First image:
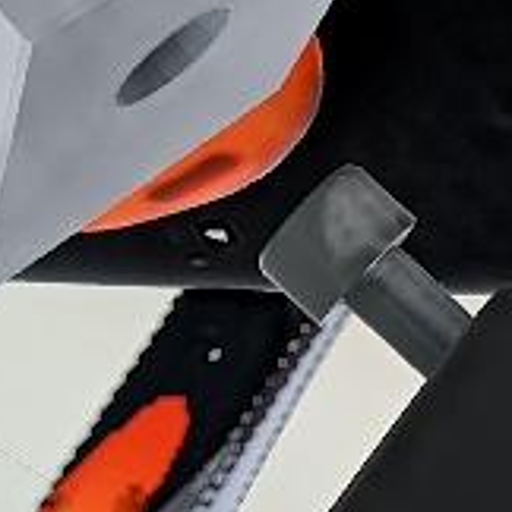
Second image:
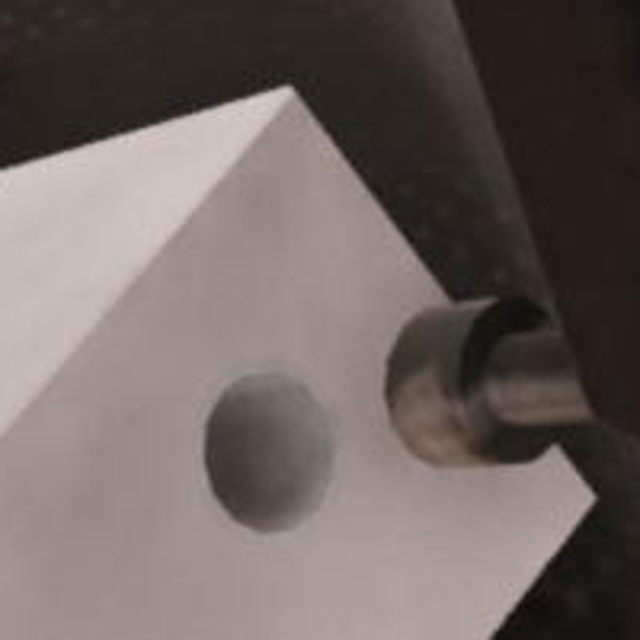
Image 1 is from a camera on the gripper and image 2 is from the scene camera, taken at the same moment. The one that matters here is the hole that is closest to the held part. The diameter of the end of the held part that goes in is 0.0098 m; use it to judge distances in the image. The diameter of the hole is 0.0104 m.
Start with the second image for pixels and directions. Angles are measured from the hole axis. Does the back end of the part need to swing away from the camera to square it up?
No

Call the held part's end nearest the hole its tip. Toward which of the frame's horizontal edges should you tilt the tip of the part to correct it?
Toward the bottom edge

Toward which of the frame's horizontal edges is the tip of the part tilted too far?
Toward the top edge

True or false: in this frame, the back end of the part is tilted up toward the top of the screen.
False

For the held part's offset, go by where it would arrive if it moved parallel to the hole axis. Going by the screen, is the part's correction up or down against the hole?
The correction is down on the screen.

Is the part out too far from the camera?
Yes

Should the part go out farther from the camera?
No

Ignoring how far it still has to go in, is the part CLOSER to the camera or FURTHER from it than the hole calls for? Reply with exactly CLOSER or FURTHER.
FURTHER
